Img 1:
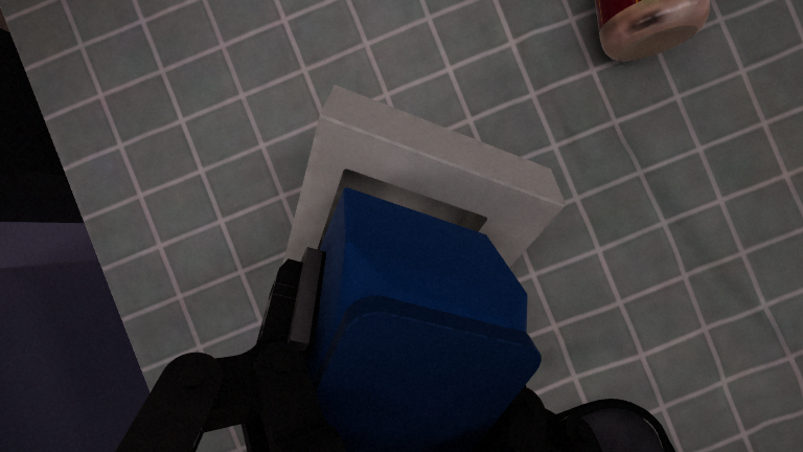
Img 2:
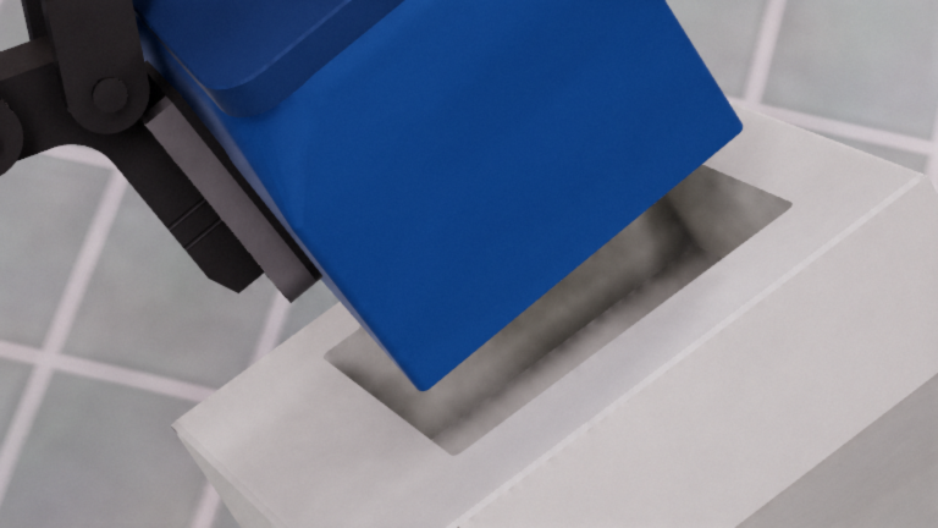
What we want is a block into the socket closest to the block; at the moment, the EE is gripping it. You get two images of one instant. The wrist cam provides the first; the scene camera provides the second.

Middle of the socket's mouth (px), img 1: [392, 244]
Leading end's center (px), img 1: [389, 275]
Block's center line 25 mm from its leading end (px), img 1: [398, 316]
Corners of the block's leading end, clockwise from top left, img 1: [344, 185], [488, 235], [423, 341], [293, 313]
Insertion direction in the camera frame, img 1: [0.06, -0.67, 0.74]
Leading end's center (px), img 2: [492, 170]
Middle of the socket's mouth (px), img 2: [547, 283]
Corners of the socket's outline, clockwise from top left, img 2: [320, 356], [627, 132], [795, 204], [454, 457]
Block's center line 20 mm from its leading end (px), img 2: [431, 85]
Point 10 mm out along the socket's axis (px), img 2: [516, 233]
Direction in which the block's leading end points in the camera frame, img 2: [0.46, 0.63, 0.63]
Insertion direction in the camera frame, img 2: [0.50, 0.79, 0.36]
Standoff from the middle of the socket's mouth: 22.5 mm
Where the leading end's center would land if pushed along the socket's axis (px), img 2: [563, 285]
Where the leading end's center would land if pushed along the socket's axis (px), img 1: [393, 237]
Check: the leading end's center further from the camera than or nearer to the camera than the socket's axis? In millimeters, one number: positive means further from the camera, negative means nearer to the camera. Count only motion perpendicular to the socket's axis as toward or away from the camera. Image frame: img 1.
-4.6
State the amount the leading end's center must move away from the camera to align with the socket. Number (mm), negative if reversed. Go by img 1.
4.6
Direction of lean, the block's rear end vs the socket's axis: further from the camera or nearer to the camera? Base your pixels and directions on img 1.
Nearer
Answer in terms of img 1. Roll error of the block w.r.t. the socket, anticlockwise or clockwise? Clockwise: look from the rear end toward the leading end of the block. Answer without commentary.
Clockwise
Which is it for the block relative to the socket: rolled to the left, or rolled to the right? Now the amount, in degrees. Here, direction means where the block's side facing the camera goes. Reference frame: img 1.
4° right
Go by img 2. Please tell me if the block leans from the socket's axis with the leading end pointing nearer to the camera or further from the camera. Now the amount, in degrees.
18° further
